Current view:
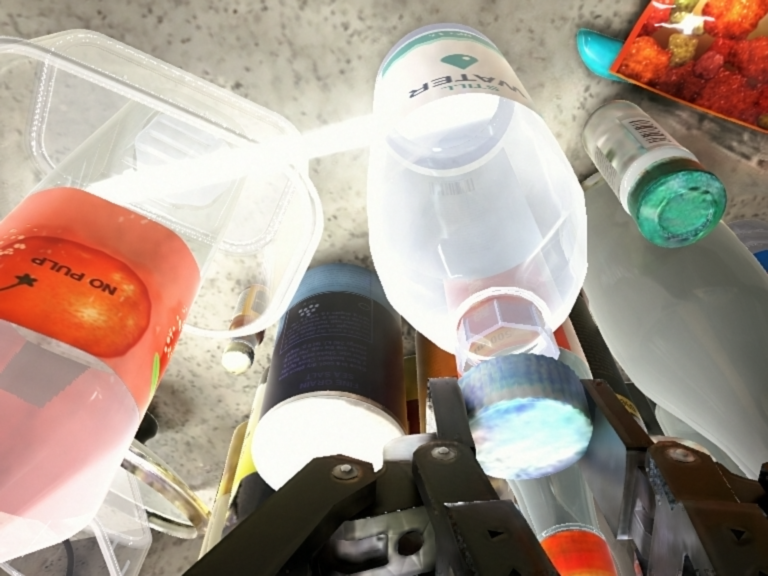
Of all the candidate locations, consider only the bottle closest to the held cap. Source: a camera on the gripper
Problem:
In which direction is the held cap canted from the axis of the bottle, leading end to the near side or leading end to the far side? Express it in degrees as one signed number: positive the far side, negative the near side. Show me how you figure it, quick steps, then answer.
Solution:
Leading end at [515, 396]
10 mm back along its center line: [521, 428]
If it were straight, that would be at [522, 425]
The difference has a component of 3.6 px to the far side
At about 2.94 px/mm, that's 3.6 / 2.94 = 1.2 mm
Its tail end leans asin(1.2 / 10) = 7° that way, so its leading end points to the near side
Answer: -7
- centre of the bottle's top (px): [508, 361]
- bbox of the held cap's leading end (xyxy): [450, 351, 581, 436]
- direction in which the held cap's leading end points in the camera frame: [0.01, -0.65, 0.76]
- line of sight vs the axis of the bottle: 41°
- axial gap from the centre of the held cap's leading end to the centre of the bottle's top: 13.8 mm
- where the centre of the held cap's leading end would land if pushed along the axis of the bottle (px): [507, 361]
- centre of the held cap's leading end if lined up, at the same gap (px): [517, 396]
